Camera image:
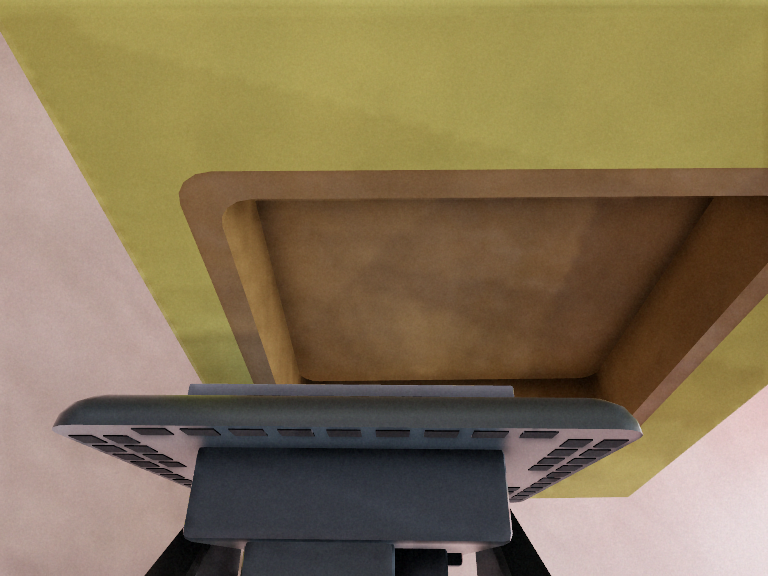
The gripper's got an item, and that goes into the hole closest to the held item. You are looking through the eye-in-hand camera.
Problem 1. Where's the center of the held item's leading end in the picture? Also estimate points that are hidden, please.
(361, 432)
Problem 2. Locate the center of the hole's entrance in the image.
(477, 357)
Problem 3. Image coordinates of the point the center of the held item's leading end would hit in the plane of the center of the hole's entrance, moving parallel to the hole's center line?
(361, 395)
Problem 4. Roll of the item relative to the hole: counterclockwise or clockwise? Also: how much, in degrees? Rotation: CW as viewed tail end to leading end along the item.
1.0° counterclockwise
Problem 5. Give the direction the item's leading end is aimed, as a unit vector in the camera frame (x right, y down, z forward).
[0.01, -0.87, 0.49]
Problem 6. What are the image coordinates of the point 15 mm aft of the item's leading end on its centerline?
(358, 509)
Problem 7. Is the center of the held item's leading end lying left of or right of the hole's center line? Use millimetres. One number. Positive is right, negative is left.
-25
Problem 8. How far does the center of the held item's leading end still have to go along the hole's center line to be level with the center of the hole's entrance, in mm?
8 mm
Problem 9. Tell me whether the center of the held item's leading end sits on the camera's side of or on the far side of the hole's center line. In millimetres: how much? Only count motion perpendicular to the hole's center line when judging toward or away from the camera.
14 mm to the far side
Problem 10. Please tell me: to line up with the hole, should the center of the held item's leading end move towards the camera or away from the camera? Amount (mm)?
14 mm towards
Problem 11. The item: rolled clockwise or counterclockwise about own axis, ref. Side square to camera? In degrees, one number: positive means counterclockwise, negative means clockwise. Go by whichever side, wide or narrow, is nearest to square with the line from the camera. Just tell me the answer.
+3.4
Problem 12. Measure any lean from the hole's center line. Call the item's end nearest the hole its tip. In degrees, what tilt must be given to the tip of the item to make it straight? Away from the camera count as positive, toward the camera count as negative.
+9.4°
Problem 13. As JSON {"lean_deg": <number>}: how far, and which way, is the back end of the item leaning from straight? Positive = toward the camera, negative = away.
{"lean_deg": -9.4}
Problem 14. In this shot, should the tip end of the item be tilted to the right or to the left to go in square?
It should be tilted to the left.
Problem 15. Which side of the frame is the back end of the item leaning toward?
Left
